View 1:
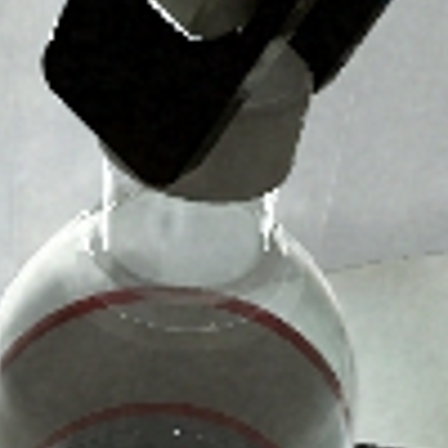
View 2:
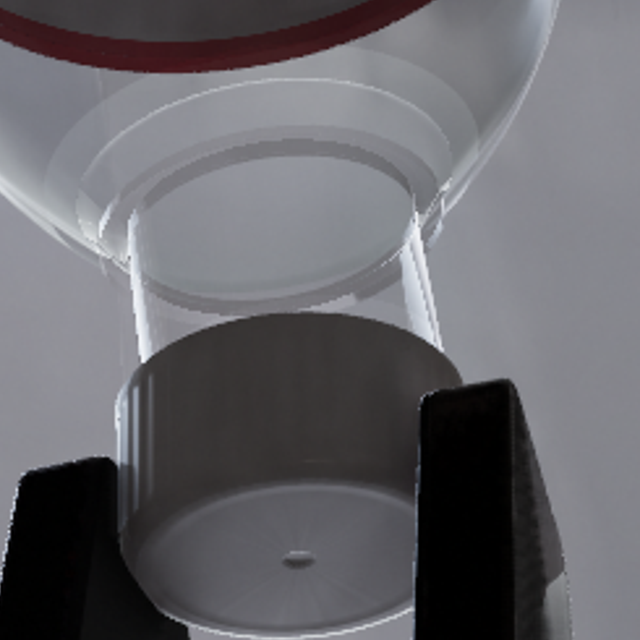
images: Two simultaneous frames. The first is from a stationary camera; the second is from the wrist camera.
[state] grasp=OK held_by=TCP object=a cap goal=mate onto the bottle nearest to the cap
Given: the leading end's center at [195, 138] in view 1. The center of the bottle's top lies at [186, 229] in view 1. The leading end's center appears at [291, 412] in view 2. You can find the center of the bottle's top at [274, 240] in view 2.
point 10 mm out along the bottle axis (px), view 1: [192, 175]
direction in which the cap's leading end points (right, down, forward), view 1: [-0.26, 0.72, 0.64]
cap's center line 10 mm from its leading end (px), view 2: [297, 526]
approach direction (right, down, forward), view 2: [-0.18, -0.77, 0.62]
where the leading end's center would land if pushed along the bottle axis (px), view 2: [267, 246]
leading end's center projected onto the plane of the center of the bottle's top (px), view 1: [186, 225]
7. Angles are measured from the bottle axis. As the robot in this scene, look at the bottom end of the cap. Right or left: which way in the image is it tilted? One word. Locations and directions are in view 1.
left
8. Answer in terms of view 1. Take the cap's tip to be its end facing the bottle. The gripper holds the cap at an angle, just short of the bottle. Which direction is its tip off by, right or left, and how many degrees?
Left, 6 degrees
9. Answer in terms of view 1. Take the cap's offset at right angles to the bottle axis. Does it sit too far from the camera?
Yes.
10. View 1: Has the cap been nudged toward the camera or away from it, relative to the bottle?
Away from it
